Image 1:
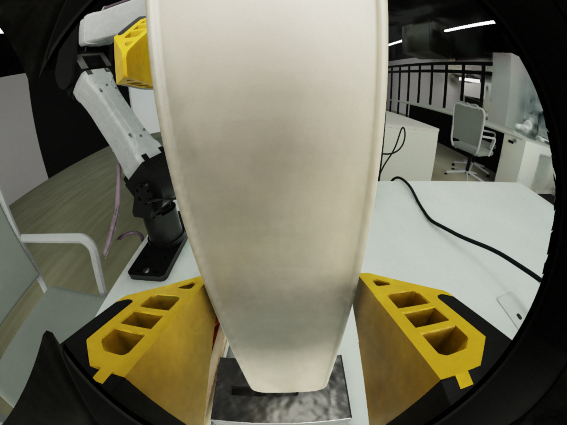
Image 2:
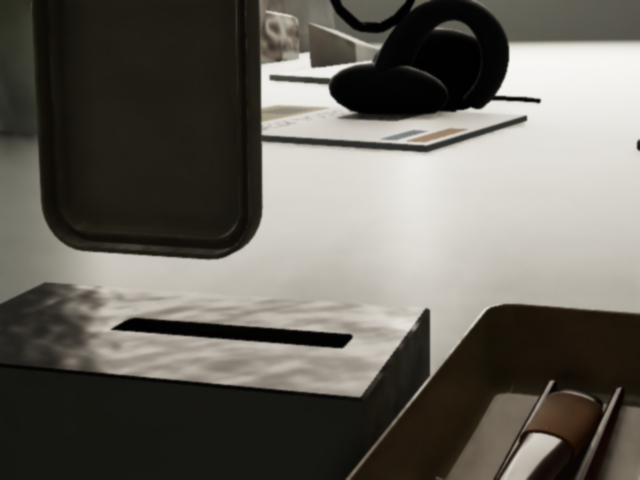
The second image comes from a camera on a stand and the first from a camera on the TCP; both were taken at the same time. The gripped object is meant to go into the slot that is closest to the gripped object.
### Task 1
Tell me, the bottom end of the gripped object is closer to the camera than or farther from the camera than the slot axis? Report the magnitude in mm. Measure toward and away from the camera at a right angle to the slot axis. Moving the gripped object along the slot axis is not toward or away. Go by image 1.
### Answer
7.7 mm closer
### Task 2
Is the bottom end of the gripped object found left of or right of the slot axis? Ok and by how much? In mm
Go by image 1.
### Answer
19.8 mm right
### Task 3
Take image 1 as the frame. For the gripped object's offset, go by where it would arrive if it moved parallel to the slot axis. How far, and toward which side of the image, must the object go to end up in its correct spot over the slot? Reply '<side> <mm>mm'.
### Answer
left 19.8mm
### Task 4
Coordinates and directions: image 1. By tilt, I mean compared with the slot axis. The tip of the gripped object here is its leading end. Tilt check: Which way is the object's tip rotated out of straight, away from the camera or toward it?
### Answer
The tip is rotated 3° away from the camera.
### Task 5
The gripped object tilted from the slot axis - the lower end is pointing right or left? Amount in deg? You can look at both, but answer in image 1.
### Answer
1° right
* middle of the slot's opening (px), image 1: [263, 390]
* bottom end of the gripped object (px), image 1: [288, 388]
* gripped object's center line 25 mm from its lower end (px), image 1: [287, 378]
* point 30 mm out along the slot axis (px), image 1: [259, 377]
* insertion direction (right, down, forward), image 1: [0.04, 0.87, 0.48]
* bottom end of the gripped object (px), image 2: [152, 253]
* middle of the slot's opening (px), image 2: [230, 332]
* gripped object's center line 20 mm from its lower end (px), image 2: [150, 169]
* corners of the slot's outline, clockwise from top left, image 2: [109, 329], [129, 317], [355, 334], [343, 348]
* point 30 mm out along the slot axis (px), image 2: [225, 204]
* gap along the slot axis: 16.6 mm
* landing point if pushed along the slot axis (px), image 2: [156, 320]
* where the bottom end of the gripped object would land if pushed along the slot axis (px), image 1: [289, 395]
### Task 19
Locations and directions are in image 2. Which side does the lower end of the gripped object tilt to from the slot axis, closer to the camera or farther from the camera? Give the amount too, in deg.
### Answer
3° closer
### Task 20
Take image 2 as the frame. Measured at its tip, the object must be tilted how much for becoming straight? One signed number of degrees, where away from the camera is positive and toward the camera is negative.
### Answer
+3°
